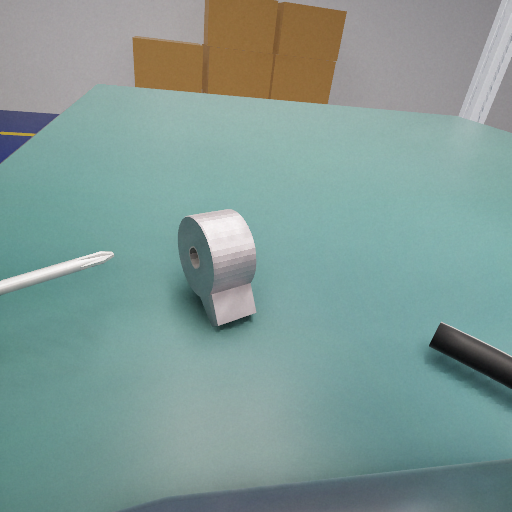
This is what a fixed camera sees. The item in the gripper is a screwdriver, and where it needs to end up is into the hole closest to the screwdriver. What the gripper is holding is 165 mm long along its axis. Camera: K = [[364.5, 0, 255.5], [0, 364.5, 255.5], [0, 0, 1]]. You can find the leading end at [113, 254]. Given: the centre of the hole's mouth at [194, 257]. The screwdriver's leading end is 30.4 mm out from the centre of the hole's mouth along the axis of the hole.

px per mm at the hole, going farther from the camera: 1.0
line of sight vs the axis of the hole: 68°
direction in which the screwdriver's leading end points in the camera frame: [0.83, -0.31, 0.46]
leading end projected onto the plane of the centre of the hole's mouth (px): [196, 237]
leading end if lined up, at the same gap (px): [114, 275]
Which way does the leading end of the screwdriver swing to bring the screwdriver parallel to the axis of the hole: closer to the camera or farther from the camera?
farther
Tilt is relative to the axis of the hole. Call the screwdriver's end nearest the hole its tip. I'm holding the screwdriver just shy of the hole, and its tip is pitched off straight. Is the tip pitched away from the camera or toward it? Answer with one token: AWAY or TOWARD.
TOWARD
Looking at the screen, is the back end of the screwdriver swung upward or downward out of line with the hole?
downward
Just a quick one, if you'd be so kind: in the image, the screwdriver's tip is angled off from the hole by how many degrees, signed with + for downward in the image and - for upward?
-6°
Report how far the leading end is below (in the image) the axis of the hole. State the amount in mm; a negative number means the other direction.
-7.4
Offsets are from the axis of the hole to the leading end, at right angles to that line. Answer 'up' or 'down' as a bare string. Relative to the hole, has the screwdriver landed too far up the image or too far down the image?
up
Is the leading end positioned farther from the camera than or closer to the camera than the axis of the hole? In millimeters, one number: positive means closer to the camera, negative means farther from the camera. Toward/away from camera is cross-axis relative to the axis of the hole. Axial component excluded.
6.3
